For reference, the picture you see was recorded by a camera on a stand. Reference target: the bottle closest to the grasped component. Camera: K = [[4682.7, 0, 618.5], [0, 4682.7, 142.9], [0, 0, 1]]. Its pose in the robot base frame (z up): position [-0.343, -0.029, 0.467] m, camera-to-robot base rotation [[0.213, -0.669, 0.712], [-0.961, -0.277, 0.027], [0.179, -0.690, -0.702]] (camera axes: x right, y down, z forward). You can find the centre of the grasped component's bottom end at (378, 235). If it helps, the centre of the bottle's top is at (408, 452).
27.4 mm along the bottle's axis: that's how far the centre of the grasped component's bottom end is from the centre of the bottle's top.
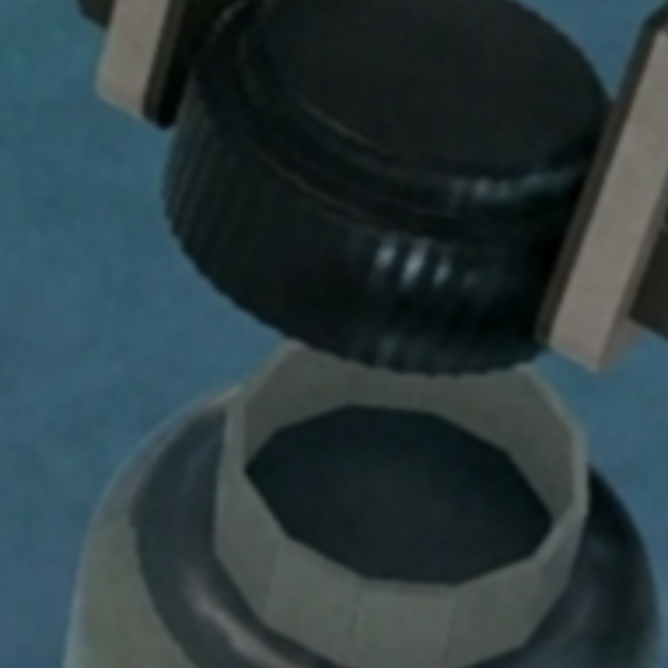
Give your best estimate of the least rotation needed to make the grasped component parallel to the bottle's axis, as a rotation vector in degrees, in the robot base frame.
[-3, -12, 0]

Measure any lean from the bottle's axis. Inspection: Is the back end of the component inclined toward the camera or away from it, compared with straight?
The back end is inclined 11° away from the camera.

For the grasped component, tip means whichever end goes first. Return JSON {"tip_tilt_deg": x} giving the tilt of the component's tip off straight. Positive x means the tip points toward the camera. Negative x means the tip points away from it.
{"tip_tilt_deg": 11}
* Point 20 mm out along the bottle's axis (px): (439, 314)
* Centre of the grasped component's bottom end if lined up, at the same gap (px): (451, 261)

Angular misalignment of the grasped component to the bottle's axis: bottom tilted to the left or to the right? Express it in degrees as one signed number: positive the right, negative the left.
-4

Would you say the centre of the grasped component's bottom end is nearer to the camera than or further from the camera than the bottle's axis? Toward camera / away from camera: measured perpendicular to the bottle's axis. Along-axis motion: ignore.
Further

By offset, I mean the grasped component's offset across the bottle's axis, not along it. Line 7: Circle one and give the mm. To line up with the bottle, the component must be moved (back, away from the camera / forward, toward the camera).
Forward, toward the camera, 1.2 mm
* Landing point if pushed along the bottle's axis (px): (337, 427)

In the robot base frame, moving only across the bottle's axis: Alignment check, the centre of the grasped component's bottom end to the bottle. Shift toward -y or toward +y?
-y

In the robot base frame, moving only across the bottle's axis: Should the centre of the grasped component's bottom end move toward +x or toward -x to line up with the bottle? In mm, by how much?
0.5 mm -x

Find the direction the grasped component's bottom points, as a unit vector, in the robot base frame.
[-0.20, 0.06, -0.98]
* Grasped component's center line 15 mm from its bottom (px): (418, 106)
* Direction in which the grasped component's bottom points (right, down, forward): [-0.27, 0.79, 0.55]
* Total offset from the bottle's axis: 7.2 mm
